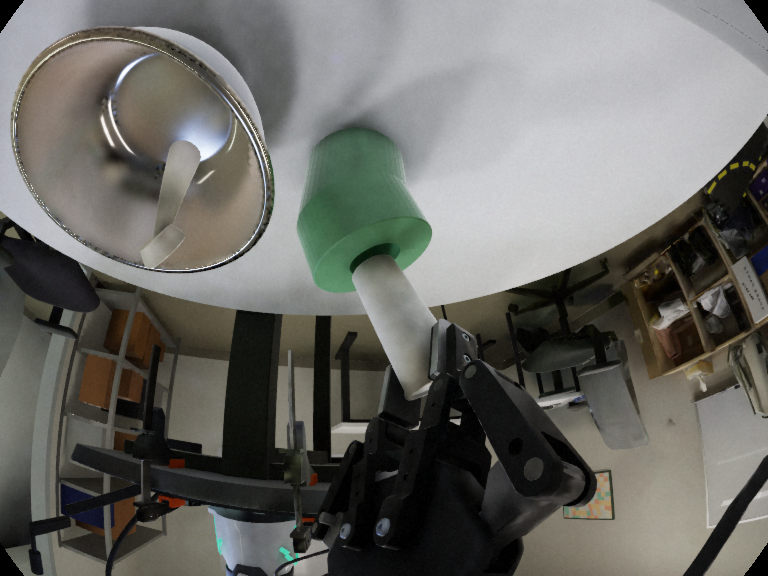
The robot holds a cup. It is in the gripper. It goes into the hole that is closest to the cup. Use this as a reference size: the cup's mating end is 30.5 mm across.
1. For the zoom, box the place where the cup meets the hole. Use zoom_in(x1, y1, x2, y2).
zoom_in(300, 180, 510, 390)
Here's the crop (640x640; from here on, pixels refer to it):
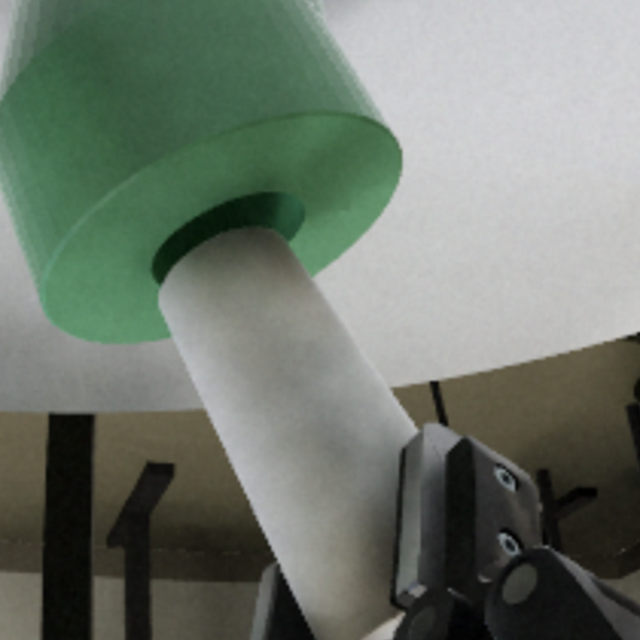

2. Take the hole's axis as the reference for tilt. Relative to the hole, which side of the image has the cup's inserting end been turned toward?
Left

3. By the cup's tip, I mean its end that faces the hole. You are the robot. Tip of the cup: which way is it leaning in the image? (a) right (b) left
b

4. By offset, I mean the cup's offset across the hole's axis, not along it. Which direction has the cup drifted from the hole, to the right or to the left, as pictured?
It has drifted to the left.

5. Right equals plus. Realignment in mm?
4 mm

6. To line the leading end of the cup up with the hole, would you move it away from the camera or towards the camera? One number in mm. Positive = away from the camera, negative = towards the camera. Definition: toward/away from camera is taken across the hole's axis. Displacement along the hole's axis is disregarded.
1

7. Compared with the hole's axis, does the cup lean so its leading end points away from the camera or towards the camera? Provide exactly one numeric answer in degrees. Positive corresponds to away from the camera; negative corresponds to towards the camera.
8

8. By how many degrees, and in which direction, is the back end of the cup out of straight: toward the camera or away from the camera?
8°, toward the camera
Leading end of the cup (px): (223, 275)
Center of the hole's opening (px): (229, 243)
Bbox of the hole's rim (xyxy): [151, 191, 305, 289]
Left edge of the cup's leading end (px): (160, 310)
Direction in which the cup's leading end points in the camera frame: [-0.44, -0.77, 0.47]
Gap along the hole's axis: 6 mm
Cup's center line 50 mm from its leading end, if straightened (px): (330, 502)
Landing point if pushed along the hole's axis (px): (211, 250)
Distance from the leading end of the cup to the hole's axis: 4 mm
